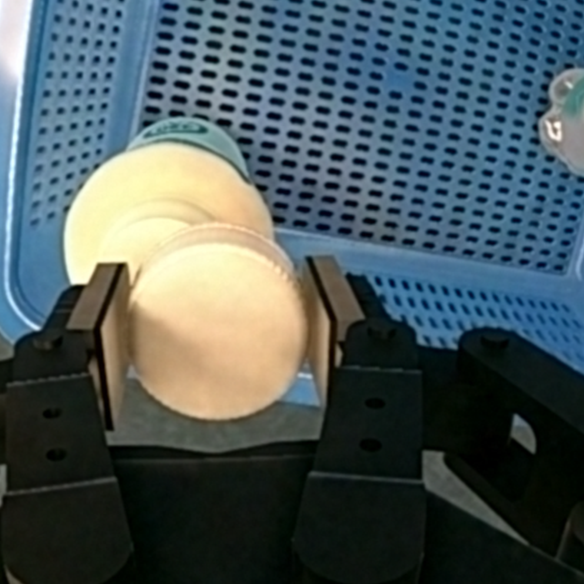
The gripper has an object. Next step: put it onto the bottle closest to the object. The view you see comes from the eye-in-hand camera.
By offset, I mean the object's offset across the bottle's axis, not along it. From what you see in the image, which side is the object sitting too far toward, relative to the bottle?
The right
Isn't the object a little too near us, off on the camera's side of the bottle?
Yes
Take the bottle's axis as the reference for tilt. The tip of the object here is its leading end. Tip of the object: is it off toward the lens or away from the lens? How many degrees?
Away from the lens, 2°
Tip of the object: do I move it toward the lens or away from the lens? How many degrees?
Toward the lens, 2°
